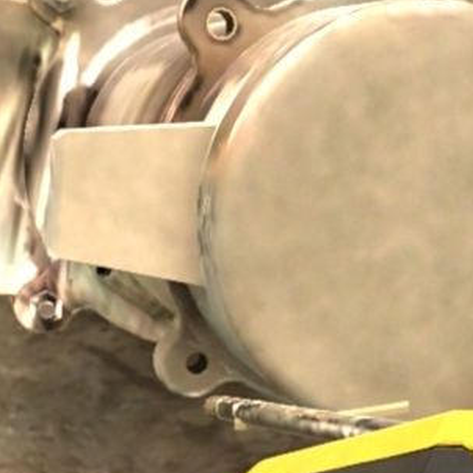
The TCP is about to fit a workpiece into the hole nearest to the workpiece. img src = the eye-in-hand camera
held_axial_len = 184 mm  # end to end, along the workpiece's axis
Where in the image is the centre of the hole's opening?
[196, 363]
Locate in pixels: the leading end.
[214, 406]
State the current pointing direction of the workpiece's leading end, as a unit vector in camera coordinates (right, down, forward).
[-0.36, -0.02, 0.93]
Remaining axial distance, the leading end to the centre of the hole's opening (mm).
27 mm
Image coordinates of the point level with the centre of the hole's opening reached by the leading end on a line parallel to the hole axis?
[191, 380]
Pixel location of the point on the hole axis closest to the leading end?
[220, 388]
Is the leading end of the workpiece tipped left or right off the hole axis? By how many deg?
left, 3°
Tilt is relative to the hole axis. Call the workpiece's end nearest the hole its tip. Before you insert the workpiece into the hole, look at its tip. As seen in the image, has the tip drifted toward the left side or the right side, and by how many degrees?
The left side, 3 degrees
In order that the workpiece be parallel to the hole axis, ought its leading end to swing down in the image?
no
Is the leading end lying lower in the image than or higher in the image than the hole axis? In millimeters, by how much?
lower, 4 mm
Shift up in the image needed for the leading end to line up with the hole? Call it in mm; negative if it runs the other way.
4
